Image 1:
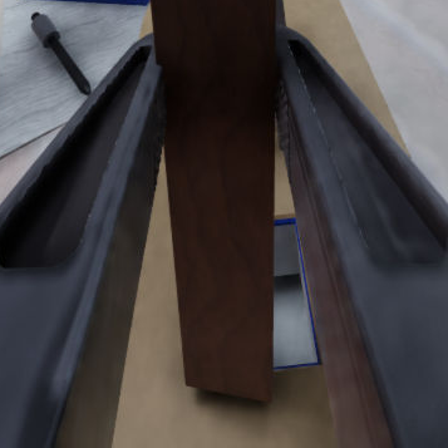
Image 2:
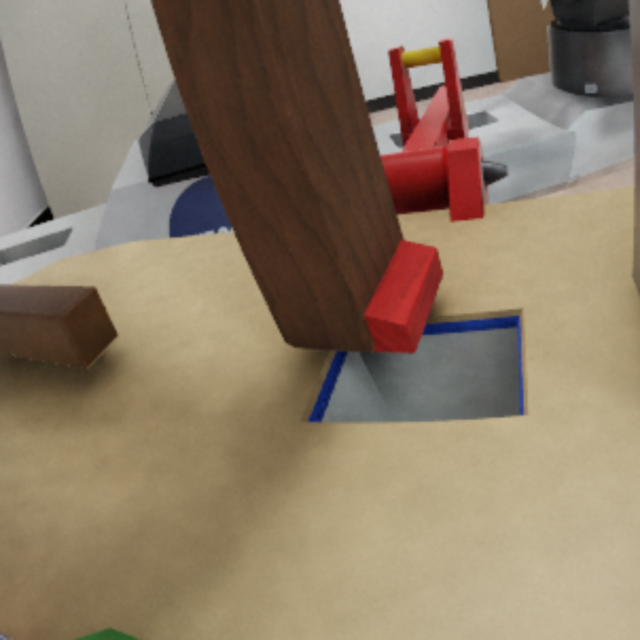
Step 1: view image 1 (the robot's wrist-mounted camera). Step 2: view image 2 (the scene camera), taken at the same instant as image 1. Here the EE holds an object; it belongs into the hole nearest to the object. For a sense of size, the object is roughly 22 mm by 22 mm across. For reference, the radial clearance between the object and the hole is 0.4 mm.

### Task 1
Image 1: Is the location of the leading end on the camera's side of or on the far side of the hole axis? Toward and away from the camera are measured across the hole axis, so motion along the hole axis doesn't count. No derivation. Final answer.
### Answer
Camera's side
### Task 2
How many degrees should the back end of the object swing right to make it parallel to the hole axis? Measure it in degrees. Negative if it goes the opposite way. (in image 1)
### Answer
-5
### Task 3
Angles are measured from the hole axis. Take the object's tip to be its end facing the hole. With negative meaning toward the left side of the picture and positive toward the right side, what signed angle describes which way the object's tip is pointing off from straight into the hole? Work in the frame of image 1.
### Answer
-5°
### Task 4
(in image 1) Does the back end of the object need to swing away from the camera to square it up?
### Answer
Yes
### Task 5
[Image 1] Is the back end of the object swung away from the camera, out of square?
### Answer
No
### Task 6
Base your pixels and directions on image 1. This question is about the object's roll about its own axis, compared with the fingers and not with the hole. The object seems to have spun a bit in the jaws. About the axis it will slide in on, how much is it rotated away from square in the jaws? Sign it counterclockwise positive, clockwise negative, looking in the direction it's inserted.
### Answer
-8°
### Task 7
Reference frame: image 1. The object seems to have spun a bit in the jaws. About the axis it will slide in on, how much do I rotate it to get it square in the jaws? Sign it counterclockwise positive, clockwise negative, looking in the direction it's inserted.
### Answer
8°
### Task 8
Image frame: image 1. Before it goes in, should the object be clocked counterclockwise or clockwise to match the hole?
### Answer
counterclockwise
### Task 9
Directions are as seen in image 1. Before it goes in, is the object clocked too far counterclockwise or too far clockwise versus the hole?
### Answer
clockwise
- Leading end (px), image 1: (232, 329)
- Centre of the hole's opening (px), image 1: (267, 283)
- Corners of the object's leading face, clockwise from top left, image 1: (200, 268), (270, 279), (271, 405), (186, 388)
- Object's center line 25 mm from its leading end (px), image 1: (230, 270)
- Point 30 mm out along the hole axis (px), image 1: (256, 212)
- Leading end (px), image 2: (370, 311)
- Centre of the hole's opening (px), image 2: (420, 363)
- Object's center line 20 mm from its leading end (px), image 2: (335, 210)
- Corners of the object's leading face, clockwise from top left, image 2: (337, 273), (445, 271), (414, 358), (291, 351)
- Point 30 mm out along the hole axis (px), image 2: (375, 181)
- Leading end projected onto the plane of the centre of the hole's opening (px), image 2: (374, 325)
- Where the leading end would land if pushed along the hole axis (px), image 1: (233, 337)
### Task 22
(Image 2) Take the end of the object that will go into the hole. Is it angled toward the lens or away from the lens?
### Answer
Away from the lens
